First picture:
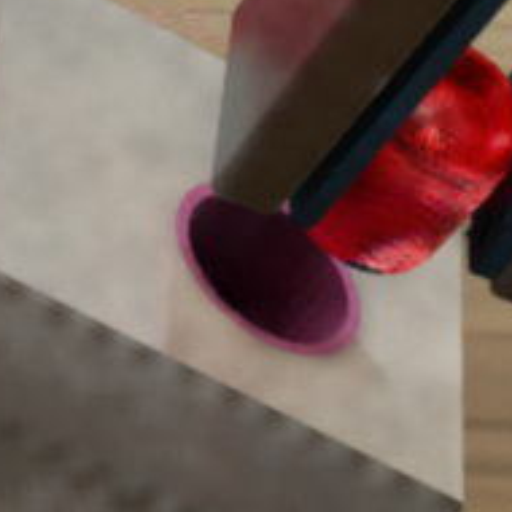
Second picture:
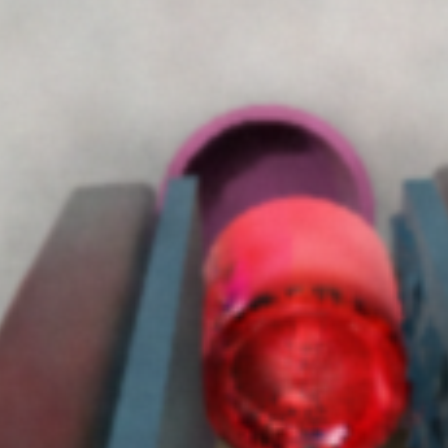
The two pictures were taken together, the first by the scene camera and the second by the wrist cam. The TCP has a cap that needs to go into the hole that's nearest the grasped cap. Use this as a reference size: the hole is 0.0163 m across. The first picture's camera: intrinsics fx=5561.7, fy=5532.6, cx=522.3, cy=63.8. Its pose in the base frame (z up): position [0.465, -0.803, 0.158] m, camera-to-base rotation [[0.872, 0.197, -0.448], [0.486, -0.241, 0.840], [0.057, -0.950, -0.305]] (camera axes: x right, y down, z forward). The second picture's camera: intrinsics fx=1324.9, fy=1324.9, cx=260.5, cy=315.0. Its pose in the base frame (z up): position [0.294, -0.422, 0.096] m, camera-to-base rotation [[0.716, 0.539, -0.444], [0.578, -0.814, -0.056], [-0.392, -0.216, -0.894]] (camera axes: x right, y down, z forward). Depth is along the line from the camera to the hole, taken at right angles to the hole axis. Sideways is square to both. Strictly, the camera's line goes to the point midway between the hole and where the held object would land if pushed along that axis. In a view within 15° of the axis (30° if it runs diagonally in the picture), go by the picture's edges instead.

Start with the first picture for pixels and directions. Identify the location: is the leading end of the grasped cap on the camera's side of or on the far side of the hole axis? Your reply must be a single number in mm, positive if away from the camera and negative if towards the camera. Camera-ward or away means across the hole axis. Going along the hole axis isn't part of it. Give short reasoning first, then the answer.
Leading end at (365, 199), hole at (269, 267)
Gap along the axis ≈ 14.0 mm
Pushed straight in, it lands at (271, 301)
Its miss has a component of 23.7 px towards the camera
Scale that way ≈ 6.7 px/mm
Offset = 23.7 / 6.7 = 3.5 mm
So: -3.5
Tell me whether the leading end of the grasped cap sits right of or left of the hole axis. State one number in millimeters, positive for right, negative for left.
2.1
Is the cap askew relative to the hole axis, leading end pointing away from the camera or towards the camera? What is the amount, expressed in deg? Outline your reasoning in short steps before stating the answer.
If it were straight, the cap would be seen about 57° from end-on
It's seen about 39° from end-on
Its rear end leans 57 - 39 = 18° towards the camera, so its leading end points away from the camera
So: Away, 18 degrees
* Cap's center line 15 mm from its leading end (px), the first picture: (445, 114)
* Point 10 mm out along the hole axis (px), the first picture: (335, 195)
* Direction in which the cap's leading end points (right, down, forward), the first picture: [-0.45, 0.48, 0.75]
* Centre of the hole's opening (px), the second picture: (267, 215)
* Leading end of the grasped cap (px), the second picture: (297, 285)
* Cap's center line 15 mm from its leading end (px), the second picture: (304, 379)
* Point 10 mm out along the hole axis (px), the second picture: (284, 226)
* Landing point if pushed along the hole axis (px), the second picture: (272, 262)
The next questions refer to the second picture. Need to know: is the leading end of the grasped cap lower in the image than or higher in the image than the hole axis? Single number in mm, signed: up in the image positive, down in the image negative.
-4.1
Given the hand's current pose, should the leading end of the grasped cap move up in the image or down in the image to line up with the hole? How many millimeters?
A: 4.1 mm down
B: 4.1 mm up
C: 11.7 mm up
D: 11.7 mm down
B
